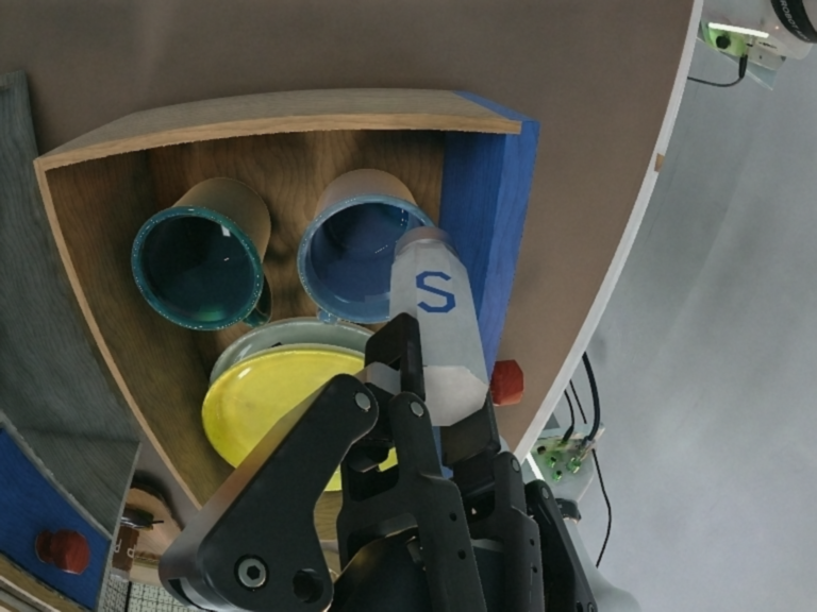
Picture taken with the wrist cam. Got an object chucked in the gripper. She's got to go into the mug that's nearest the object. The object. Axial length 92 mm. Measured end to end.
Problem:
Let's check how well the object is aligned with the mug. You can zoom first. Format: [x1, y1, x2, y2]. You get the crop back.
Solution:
[280, 130, 630, 480]
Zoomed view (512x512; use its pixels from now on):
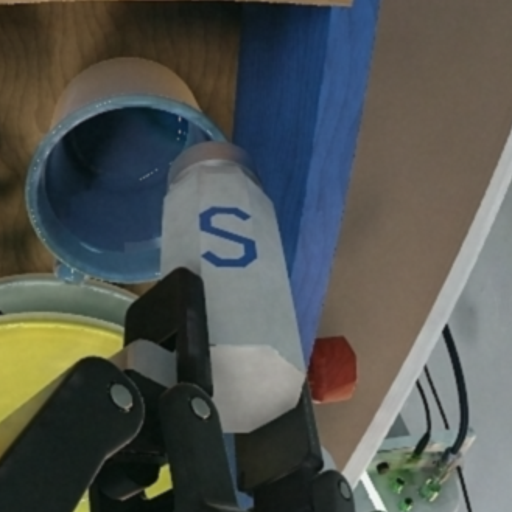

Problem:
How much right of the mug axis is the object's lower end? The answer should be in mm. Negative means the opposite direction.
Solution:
28.7

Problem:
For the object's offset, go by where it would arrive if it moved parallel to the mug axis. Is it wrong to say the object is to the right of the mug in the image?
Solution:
No

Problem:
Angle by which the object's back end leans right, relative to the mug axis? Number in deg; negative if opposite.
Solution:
-8.2

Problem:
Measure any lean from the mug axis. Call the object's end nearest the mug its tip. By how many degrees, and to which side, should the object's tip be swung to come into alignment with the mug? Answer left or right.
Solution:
8.2 degrees, left

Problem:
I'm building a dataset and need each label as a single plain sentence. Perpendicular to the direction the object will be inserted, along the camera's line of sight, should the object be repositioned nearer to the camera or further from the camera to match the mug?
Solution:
It should be repositioned further from the camera.

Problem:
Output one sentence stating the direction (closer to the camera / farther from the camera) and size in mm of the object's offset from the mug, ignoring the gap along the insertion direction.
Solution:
The object is 2.0 mm closer to the camera.

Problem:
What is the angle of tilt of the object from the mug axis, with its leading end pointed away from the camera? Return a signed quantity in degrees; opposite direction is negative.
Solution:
-3.0

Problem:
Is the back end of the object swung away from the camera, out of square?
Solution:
Yes

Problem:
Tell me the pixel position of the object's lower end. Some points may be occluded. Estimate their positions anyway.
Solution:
[213, 178]

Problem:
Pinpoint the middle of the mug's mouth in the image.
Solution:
[134, 198]

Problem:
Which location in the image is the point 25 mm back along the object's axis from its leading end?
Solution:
[217, 221]

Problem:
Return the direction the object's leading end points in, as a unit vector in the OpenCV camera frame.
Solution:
[-0.01, -0.64, 0.76]

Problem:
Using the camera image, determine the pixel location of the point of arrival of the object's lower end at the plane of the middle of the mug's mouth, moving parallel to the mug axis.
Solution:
[212, 174]
